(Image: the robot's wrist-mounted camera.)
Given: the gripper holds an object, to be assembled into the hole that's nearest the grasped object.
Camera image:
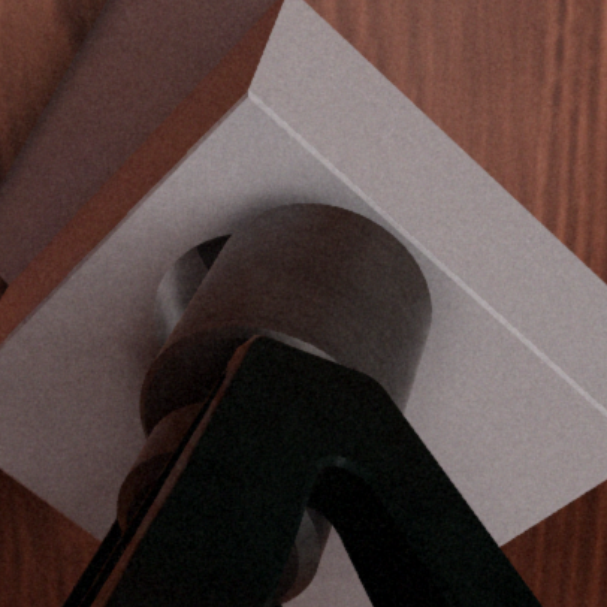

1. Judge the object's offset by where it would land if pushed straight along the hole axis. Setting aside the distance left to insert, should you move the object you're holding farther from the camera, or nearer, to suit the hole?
Farther

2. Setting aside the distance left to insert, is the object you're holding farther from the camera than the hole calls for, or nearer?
Nearer
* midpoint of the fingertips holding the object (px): (237, 450)
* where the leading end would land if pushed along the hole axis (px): (327, 272)
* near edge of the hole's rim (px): (280, 235)

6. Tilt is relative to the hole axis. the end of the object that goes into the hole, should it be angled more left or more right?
left

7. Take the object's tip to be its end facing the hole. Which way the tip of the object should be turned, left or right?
It should be turned to the left.
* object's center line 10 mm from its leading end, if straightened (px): (312, 347)
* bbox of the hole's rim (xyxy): [153, 232, 368, 414]
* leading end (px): (322, 298)
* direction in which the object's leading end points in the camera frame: [0.28, -0.55, 0.78]

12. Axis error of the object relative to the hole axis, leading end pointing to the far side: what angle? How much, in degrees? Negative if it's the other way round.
-2

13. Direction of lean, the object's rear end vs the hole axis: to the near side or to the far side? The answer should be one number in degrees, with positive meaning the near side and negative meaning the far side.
-2
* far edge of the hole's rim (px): (241, 410)
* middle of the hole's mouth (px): (259, 327)
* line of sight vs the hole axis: 35°
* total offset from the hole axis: 12 mm
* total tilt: 8°
